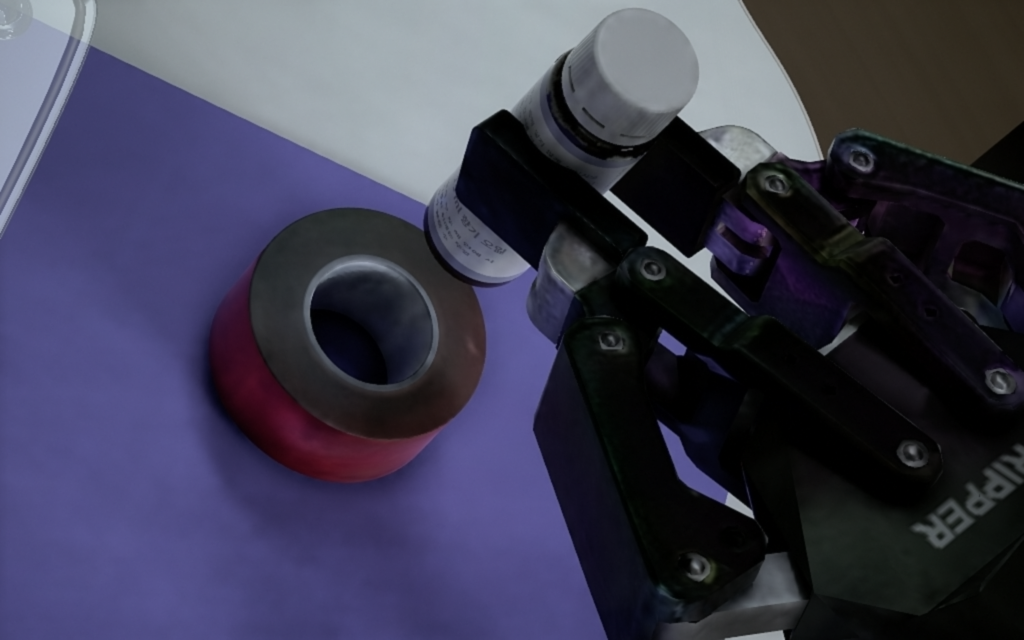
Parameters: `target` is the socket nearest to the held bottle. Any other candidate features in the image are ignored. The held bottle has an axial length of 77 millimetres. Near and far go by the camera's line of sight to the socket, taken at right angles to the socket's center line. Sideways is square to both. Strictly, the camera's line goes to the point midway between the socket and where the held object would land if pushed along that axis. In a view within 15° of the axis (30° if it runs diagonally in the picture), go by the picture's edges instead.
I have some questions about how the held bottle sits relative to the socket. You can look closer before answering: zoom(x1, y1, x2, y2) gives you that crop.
zoom(280, 0, 810, 530)
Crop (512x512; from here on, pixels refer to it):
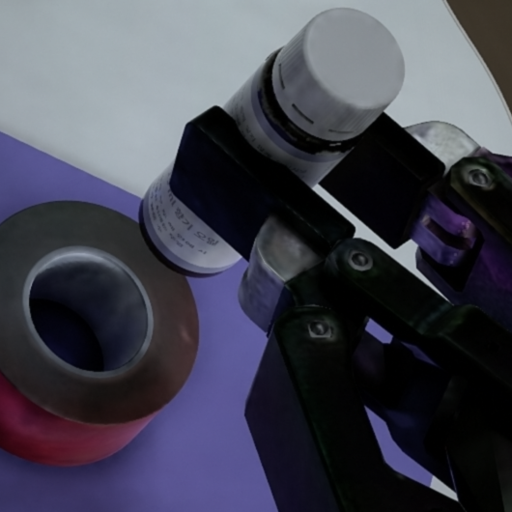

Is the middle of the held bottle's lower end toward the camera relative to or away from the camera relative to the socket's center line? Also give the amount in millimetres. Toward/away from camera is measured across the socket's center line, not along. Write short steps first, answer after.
Bottom at [188, 228], socket at [89, 311]
Gap along the axis ≈ 33.1 mm
Pushed straight in, it lands at [126, 292]
Its miss has a component of 38.8 px away from the camera
Scale that way ≈ 3.99 px/mm
Offset = 38.8 / 3.99 = 9.7 mm
Answer: away, 9.7 mm

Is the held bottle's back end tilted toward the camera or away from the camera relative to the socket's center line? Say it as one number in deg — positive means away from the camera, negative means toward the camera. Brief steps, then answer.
If it were straight, the held bottle would be seen about 35° from end-on
It's seen about 35° from end-on
Its back end leans 35 - 35 = 0°
Answer: 0

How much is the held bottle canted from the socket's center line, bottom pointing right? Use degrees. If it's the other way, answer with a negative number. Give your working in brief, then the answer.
Bottom at [188, 228]
50 mm back along its center line: [293, 120]
If it were straight, that would be at [293, 119]
The difference has a component of 0.8 px right
At about 5.26 px/mm, that's 0.8 / 5.26 = 0.2 mm
Its back end leans asin(0.2 / 50) = 0° that way
Answer: 0

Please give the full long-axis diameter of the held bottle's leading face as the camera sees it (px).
114 px

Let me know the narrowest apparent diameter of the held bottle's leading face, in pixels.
93 px

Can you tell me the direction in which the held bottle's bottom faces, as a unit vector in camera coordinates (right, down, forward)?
[-0.41, 0.39, 0.83]

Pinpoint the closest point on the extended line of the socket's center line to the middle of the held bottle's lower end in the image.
[150, 246]
